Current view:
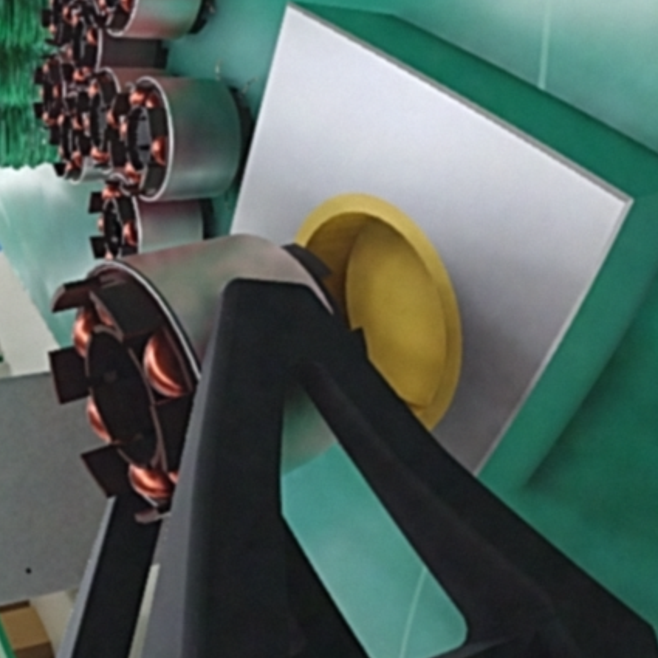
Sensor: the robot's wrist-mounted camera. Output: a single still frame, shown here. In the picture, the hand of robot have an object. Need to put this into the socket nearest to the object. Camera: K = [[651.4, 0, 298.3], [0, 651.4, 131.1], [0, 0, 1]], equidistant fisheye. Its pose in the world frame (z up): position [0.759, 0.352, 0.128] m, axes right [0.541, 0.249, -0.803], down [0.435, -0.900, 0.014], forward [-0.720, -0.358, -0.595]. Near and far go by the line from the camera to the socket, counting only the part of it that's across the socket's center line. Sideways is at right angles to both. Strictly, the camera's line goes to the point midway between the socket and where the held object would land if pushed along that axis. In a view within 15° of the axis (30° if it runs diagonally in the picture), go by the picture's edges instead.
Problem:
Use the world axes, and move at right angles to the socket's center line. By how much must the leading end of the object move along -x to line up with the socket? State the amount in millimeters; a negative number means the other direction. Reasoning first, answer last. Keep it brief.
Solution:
Move toward the bottom of the picture ≈ -0.1 mm, along [0.75, -0.66, 0.00]
Move to the far side ≈ 3.2 mm, along [-0.66, -0.75, 0.00]
x: -0.1 × 0.75 + 3.2 × -0.66 = -2.2 mm
Final answer: 2.2
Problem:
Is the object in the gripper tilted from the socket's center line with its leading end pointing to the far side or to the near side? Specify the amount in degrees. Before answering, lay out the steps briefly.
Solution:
Leading end at (289, 340)
30 mm back along its center line: (156, 387)
If it were straight, that would be at (145, 371)
The difference has a component of 5.4 px to the near side
At about 2.09 px/mm, that's 5.4 / 2.09 = 2.6 mm
Its rear end leans asin(2.6 / 30) = 5° that way, so its leading end points to the far side
Final answer: 5° to the far side
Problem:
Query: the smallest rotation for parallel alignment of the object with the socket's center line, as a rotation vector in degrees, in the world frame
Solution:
[0, -7, 0]
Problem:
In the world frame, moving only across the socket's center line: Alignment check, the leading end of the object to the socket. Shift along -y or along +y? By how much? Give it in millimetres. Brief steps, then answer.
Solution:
Move toward the bottom of the picture ≈ -0.1 mm, along [0.75, -0.66, 0.00]
Move to the far side ≈ 3.2 mm, along [-0.66, -0.75, 0.00]
y: -0.1 × -0.66 + 3.2 × -0.75 = -2.3 mm
Final answer: 2.3 mm -y
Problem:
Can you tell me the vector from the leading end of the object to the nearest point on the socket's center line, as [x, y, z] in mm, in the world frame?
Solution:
[-2.1, -2.3, 0.0]
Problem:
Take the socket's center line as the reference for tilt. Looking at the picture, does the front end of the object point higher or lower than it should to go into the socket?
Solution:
higher
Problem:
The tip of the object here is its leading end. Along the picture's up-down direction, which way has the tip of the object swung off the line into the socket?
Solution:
Upward
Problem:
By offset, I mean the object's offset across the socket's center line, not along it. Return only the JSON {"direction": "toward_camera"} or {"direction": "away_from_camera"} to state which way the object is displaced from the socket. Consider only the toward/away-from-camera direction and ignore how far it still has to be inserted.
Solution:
{"direction": "toward_camera"}
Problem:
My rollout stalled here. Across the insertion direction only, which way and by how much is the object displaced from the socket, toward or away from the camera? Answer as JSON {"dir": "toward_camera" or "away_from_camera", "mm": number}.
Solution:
{"dir": "toward_camera", "mm": 3.2}
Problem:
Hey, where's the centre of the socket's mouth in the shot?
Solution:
(360, 322)
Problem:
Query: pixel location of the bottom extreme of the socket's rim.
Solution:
(388, 428)
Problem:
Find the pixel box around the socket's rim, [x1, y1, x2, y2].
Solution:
[294, 211, 445, 428]
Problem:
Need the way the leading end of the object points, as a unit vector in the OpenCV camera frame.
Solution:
[0.73, -0.07, 0.68]
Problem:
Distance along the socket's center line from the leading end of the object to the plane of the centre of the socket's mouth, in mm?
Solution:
21.1 mm
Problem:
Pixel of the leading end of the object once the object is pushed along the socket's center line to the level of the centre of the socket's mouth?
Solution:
(370, 320)
